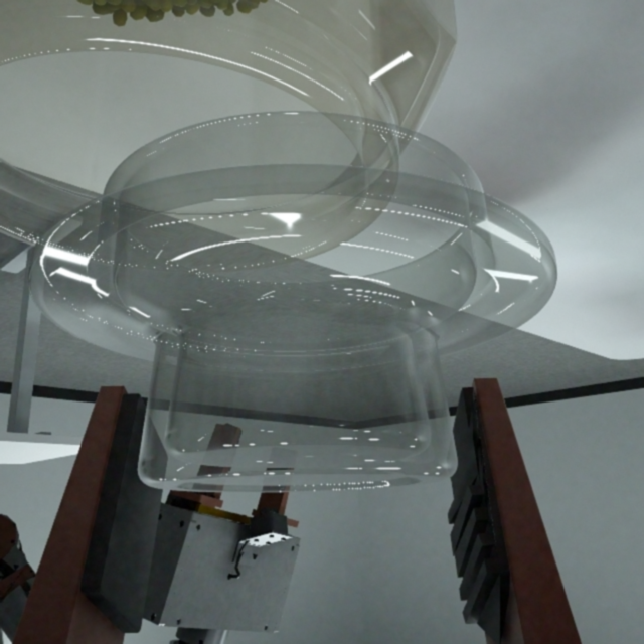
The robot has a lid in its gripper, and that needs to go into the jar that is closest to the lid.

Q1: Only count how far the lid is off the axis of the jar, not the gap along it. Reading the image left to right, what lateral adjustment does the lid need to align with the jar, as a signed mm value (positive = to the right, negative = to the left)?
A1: -27.3 mm
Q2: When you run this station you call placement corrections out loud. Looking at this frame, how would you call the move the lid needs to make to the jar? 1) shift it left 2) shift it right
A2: 1
